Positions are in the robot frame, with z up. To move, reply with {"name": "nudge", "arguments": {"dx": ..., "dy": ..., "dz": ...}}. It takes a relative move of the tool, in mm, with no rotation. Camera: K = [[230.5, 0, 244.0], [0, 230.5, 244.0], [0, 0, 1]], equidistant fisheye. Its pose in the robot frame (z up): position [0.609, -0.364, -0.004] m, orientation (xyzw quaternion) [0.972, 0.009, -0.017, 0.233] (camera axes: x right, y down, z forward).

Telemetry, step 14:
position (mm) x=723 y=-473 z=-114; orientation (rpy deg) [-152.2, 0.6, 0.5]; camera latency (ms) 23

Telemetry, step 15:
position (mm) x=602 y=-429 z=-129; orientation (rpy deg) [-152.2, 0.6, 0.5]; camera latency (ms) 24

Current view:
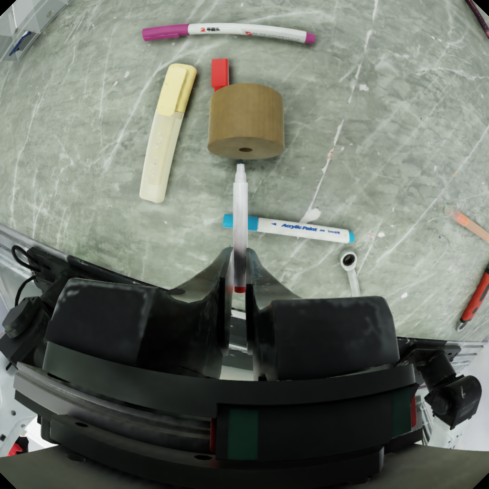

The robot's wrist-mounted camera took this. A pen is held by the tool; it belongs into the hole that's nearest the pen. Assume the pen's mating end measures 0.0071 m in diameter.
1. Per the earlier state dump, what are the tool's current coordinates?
x=602 y=-429 z=-129
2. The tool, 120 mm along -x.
{"name": "nudge", "arguments": {"dx": -120, "dy": 0, "dz": 0}}
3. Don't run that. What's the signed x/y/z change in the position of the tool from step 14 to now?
x=-121 y=44 z=-15
